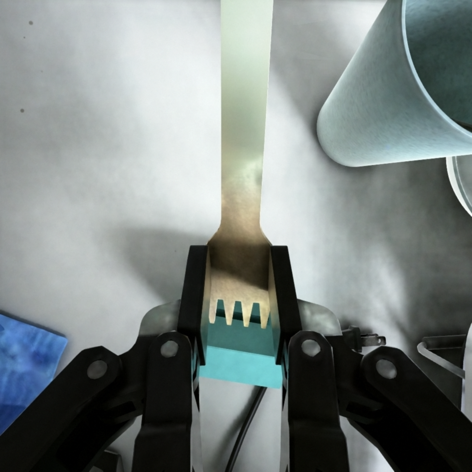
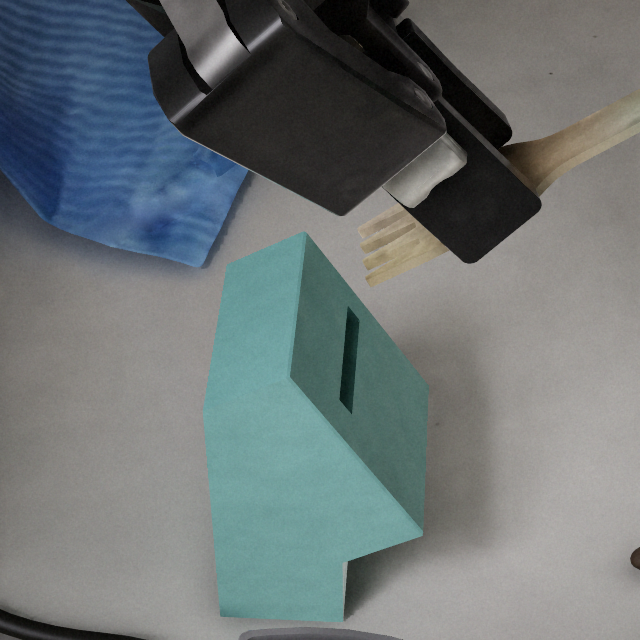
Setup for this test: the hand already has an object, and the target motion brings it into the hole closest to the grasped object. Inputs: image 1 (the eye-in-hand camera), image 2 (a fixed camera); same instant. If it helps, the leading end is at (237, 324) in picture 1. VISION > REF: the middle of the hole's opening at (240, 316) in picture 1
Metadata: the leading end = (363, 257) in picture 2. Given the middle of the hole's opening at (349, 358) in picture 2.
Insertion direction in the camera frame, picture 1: [-0.23, 0.82, 0.52]
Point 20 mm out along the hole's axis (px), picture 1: (250, 288)
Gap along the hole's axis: 16.6 mm
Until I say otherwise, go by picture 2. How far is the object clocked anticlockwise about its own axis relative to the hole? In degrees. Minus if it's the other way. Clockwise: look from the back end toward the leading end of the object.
-7
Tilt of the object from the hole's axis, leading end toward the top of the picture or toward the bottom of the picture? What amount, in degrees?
Down, 6 deg
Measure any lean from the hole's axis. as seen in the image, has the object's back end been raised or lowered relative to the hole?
it's been raised.
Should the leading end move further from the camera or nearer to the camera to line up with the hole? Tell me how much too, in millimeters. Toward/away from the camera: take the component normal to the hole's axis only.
Further, 9.1 mm
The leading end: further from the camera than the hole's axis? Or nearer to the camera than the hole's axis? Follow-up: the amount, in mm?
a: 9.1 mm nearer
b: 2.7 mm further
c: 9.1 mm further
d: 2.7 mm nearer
a
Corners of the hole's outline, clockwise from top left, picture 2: (347, 305), (359, 320), (352, 414), (339, 399)
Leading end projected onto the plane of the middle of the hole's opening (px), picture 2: (301, 282)
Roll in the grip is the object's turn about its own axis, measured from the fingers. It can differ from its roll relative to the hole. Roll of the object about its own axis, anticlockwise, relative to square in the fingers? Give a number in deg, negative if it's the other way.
-7
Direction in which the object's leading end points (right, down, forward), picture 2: [-0.86, 0.46, 0.22]
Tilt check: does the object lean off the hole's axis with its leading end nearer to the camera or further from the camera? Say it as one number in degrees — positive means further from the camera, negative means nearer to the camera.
-11
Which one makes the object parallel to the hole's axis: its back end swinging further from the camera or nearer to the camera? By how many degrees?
Nearer, 11 deg
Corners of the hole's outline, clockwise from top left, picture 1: (211, 307), (269, 317), (269, 325), (210, 315)
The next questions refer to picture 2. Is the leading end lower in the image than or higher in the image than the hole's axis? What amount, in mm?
Higher, 20.6 mm
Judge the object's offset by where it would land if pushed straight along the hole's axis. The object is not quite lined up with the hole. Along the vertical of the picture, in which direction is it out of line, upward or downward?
Upward
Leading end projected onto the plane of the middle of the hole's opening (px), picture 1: (229, 348)
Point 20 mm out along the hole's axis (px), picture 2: (423, 329)
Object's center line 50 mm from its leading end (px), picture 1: (240, 223)
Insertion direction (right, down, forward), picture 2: [-0.85, 0.34, 0.41]
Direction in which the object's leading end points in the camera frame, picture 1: [-0.02, 0.87, 0.49]
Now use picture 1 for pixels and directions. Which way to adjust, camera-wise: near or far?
Far.
